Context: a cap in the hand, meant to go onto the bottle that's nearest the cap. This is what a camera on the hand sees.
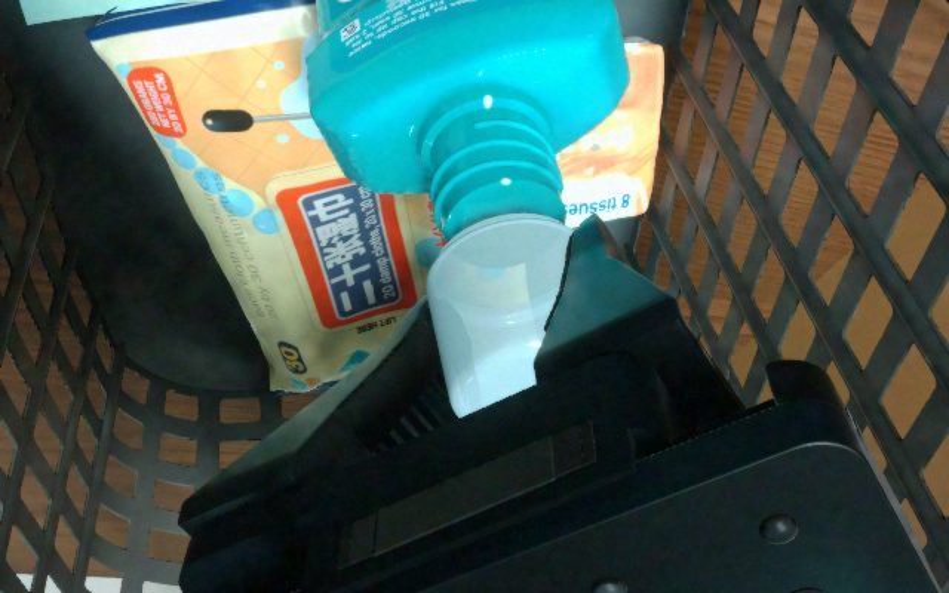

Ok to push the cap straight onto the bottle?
No. Swing the cap's tail end 3.3 degrees to the near side, pivoting on its leading end. Shift the cap 1.6 mm right. Then slide it straight on.

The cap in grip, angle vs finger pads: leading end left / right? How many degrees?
left, 0.3 degrees
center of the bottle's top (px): [506, 229]
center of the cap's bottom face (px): [506, 263]
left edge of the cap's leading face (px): [435, 280]
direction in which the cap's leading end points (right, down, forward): [-0.17, -0.79, 0.60]
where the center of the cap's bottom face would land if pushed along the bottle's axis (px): [499, 231]
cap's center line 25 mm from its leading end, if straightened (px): [530, 359]
